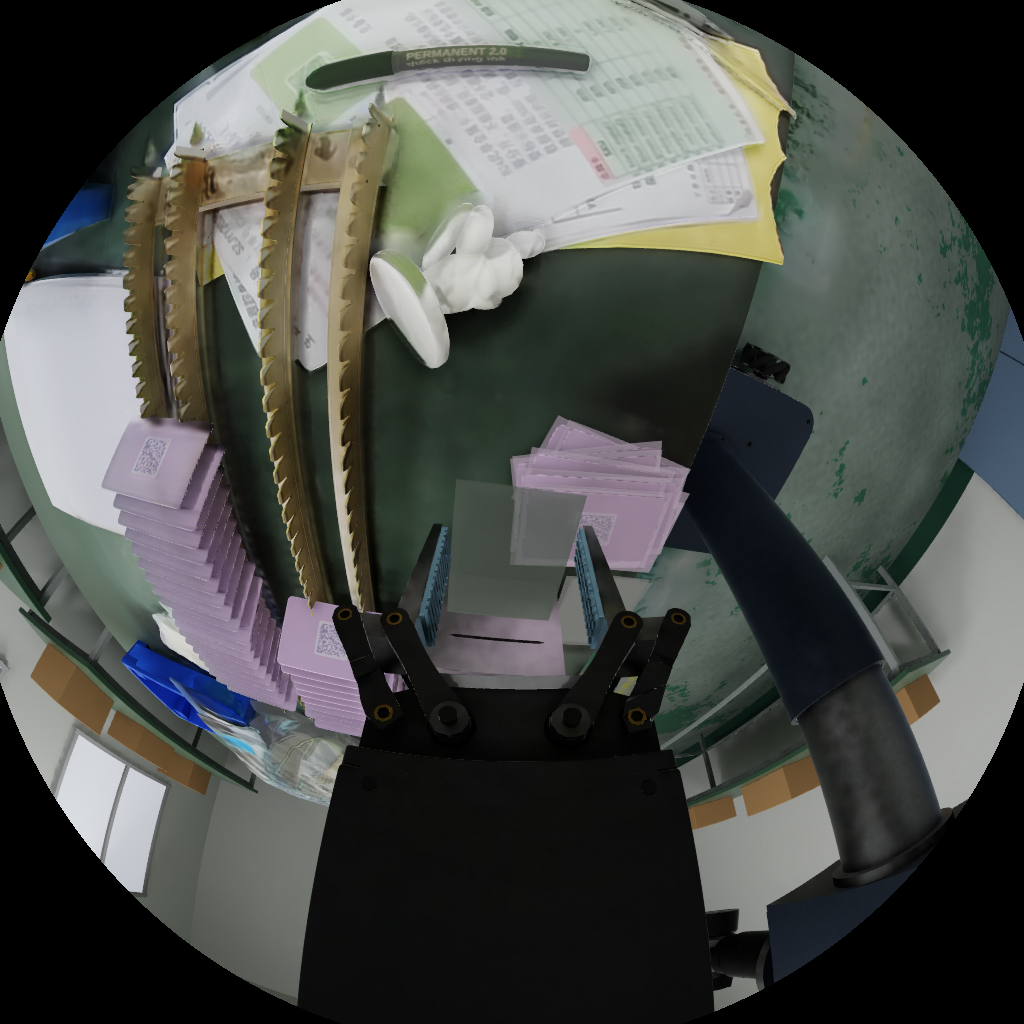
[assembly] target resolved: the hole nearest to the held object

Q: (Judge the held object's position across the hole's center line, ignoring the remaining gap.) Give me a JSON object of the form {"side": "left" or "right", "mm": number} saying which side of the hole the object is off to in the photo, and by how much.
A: {"side": "left", "mm": 2.3}
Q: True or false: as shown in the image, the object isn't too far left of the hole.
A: False
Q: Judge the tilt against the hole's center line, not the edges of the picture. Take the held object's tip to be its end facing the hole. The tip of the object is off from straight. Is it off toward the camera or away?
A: toward
